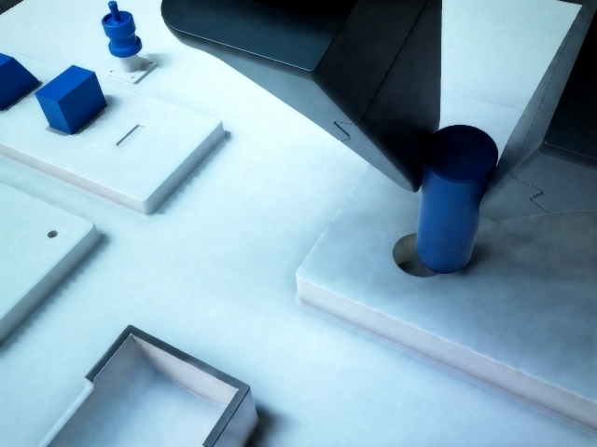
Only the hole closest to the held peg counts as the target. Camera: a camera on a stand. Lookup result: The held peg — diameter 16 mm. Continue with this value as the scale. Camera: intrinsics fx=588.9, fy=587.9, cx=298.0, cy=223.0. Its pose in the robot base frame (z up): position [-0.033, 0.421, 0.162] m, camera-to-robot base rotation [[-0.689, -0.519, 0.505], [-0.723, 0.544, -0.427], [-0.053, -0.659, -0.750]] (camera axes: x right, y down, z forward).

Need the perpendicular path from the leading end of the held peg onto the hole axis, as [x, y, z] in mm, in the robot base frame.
[5.1, 3.4, 0.0]
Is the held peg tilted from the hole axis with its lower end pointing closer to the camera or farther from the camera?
farther
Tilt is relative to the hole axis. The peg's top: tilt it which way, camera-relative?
Away from the camera.
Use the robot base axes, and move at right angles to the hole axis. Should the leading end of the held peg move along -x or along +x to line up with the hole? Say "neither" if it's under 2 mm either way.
+x
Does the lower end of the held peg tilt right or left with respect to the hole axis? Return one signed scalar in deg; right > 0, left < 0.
1
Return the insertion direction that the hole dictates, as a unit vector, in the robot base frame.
[0.00, 0.00, -1.00]
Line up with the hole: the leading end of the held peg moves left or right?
left
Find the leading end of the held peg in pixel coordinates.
(443, 249)
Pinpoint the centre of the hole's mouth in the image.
(421, 254)
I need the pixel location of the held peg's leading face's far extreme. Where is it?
(447, 226)
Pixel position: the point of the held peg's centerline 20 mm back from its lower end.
(449, 216)
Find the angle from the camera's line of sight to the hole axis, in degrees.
39
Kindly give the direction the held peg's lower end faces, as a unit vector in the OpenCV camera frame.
[0.13, 0.48, 0.87]
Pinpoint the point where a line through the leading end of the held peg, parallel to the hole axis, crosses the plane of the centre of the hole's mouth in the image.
(441, 257)
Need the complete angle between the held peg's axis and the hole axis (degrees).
13
